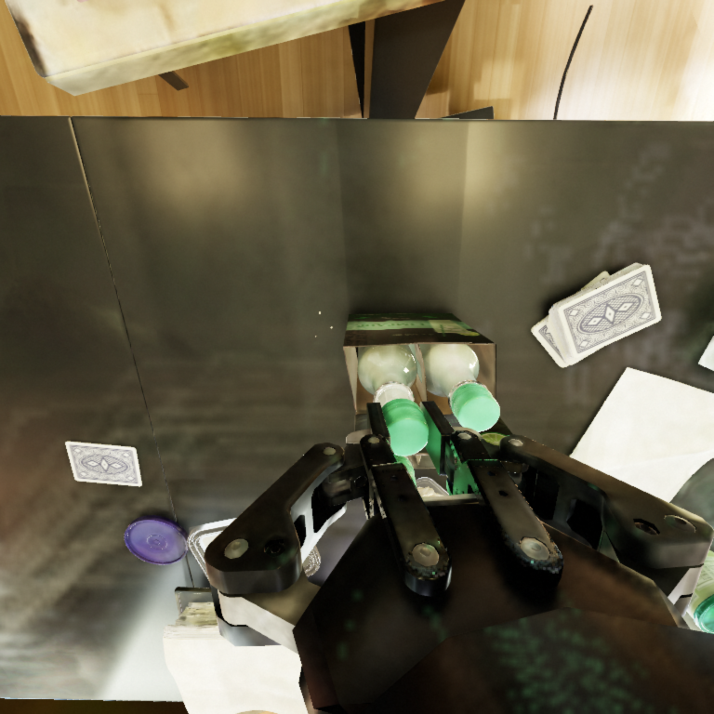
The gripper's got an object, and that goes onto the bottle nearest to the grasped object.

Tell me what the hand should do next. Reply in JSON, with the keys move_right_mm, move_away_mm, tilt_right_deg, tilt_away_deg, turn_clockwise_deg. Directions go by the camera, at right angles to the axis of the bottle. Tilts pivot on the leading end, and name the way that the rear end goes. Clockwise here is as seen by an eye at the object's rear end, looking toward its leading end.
{"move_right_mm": -1.5, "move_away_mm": 5.5, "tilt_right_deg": -3, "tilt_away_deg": -5, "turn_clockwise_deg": 0}

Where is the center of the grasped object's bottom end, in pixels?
[399, 417]

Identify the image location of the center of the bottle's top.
[396, 413]

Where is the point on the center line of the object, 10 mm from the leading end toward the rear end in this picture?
[402, 428]

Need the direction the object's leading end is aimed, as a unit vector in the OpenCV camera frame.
[-0.05, -0.41, 0.91]

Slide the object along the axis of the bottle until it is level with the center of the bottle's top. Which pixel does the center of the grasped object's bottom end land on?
[396, 405]

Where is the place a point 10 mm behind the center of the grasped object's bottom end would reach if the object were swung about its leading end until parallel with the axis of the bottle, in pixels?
[401, 427]
